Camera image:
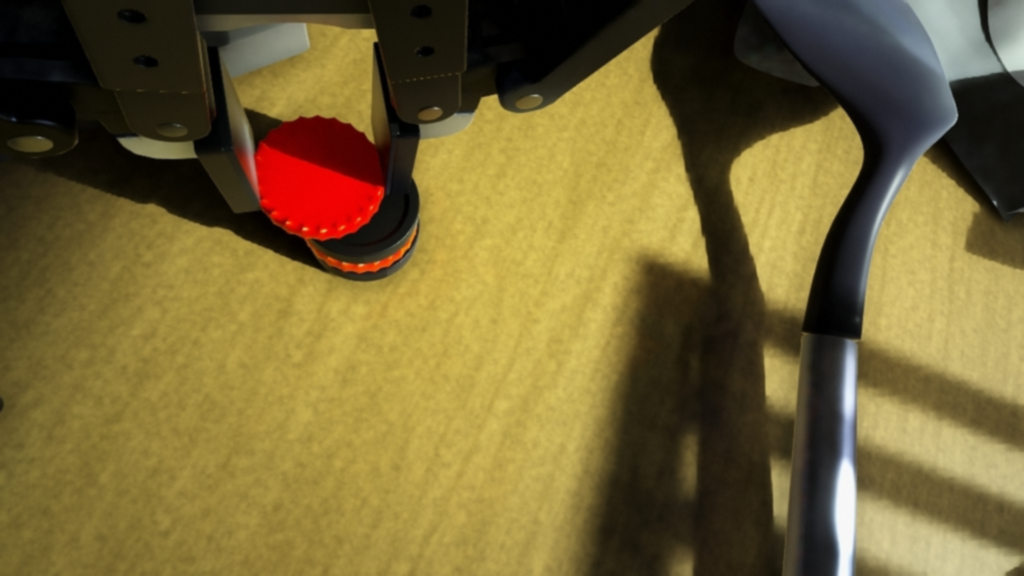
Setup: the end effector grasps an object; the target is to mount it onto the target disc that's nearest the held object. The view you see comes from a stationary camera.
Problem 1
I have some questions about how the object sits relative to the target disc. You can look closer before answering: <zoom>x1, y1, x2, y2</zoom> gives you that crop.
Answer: <zoom>240, 60, 550, 370</zoom>
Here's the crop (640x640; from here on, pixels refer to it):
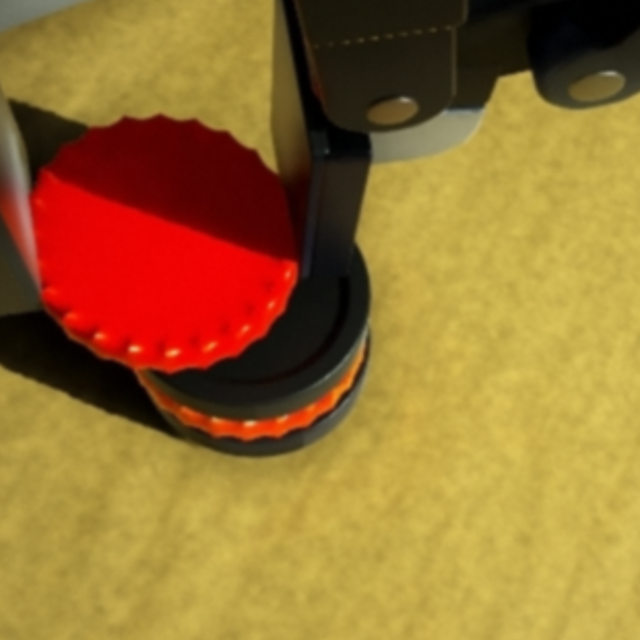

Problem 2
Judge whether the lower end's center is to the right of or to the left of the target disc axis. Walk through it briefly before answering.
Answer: Lower end at (167, 253), target disc at (244, 288)
Gap along the axis ≈ 2.6 mm
Pushed straight on, it lands at (169, 263)
Its miss has a component of 69.7 px left
Scale that way ≈ 8.12 px/mm
Offset = 69.7 / 8.12 = 8.6 mm
So: Left

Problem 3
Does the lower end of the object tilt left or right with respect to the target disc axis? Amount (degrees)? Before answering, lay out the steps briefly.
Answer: Lower end at (167, 253)
10 mm back along its center line: (160, 217)
If it were straight, that would be at (157, 214)
The difference has a component of 2.1 px right
At about 8.93 px/mm, that's 2.1 / 8.93 = 0.2 mm
Its top leans asin(0.2 / 10) = 1° that way, so its lower end points left
So: Left, 1°

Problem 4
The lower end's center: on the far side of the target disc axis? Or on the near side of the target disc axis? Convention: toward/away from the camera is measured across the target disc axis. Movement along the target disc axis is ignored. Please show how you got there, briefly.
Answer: Lower end at (167, 253), target disc at (244, 288)
Gap along the axis ≈ 2.6 mm
Pushed straight on, it lands at (169, 263)
Its miss has a component of 34.0 px to the far side
Scale that way ≈ 7.17 px/mm
Offset = 34.0 / 7.17 = 4.7 mm
So: Far side

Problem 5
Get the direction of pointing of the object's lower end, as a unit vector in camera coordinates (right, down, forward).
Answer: [-0.24, 0.25, 0.94]

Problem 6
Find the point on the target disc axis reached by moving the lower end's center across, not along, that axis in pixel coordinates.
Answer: (243, 279)
